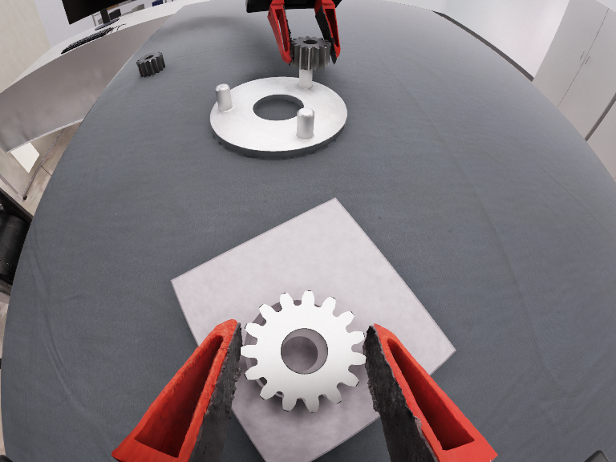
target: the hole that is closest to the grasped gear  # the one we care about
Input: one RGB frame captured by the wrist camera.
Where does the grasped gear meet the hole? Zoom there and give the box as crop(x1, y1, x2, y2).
crop(210, 230, 430, 450)
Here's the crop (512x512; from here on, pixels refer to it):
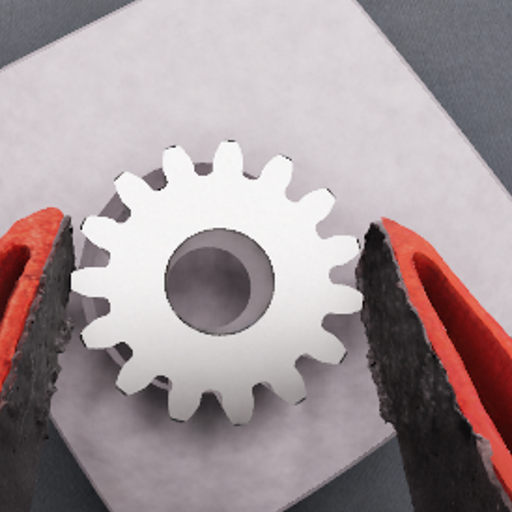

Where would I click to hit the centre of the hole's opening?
(197, 275)

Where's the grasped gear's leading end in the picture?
(208, 287)

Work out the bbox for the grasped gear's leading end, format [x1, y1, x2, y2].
[90, 176, 324, 401]

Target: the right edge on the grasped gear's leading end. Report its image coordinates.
(325, 286)

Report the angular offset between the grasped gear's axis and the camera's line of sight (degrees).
4°

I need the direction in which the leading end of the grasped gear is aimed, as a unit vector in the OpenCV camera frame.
[-0.09, 0.46, 0.88]

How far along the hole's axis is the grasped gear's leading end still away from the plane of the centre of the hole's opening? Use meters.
Hard to tell from nearly end-on: about 0.0000 to 0.0110 m. A look from the side would settle it.

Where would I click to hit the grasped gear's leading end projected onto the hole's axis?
(198, 272)

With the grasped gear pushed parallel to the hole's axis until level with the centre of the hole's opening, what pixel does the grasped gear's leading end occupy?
(208, 290)

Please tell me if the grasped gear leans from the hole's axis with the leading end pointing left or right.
Left

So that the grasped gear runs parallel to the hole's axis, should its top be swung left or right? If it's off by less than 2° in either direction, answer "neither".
Left

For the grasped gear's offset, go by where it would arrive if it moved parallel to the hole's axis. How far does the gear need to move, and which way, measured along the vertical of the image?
2.9 mm toward the top

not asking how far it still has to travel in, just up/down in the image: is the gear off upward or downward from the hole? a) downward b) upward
a

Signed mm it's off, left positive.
-2.0 mm

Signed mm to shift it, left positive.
2.0 mm

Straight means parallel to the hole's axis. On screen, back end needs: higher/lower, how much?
Higher, 4°
